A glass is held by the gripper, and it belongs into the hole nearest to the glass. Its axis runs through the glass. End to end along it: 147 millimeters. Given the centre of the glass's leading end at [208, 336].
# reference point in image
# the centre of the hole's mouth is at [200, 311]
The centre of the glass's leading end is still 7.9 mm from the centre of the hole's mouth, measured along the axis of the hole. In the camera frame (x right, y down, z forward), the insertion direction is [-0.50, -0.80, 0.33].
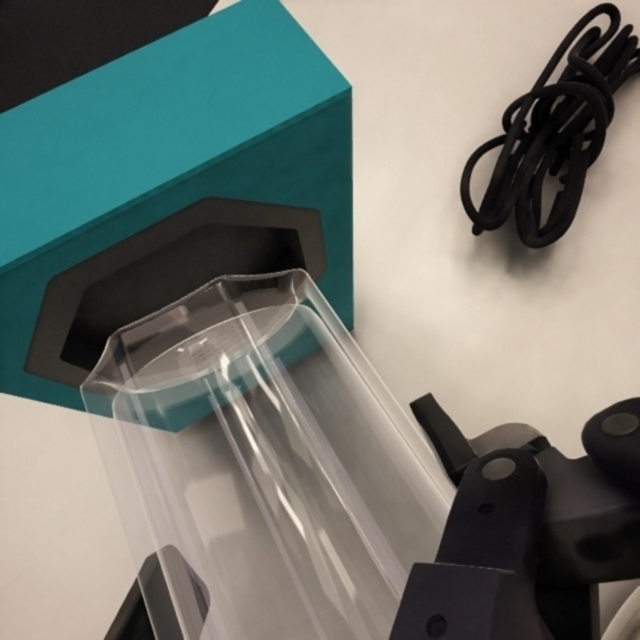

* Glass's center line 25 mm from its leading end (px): [246, 412]
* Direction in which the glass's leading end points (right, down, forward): [-0.49, -0.84, 0.25]
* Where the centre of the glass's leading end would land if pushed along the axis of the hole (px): [197, 315]
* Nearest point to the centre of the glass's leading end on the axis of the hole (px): [211, 333]
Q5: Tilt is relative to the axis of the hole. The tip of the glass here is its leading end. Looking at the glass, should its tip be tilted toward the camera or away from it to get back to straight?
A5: away
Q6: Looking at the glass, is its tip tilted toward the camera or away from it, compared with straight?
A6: toward
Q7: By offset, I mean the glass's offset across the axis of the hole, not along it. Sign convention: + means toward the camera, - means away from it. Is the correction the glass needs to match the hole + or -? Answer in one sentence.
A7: The correction is +.
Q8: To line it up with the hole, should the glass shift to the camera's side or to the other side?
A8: the camera's side
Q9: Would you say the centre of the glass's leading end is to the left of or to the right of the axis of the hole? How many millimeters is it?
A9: 1.3 mm left
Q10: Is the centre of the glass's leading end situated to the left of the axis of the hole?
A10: Yes
